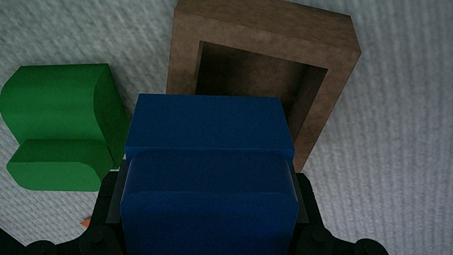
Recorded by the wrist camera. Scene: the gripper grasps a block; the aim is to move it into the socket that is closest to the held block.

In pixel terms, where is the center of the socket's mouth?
[249, 104]

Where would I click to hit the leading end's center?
[207, 149]

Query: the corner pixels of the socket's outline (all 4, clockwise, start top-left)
[199, 40], [328, 68], [288, 155], [184, 133]

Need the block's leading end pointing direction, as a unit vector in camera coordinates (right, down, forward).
[-0.05, -0.59, 0.81]

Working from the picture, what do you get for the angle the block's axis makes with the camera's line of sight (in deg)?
40

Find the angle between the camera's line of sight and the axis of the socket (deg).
39

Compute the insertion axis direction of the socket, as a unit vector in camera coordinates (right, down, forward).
[0.10, -0.67, 0.73]

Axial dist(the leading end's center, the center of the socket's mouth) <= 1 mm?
no

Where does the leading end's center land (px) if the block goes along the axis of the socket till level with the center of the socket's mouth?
[215, 108]

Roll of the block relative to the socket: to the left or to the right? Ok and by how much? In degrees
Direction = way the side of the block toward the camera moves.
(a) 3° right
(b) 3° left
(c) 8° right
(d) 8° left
d

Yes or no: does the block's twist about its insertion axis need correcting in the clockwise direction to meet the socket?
Yes

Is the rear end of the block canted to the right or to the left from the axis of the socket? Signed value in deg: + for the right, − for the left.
8

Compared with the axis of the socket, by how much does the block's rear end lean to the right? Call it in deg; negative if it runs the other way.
8

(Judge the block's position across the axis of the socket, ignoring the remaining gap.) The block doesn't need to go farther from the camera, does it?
No, it doesn't.

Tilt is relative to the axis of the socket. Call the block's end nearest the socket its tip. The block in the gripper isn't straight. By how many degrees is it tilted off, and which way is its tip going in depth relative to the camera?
7°, tip away from the camera

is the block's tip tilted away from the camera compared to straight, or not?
yes
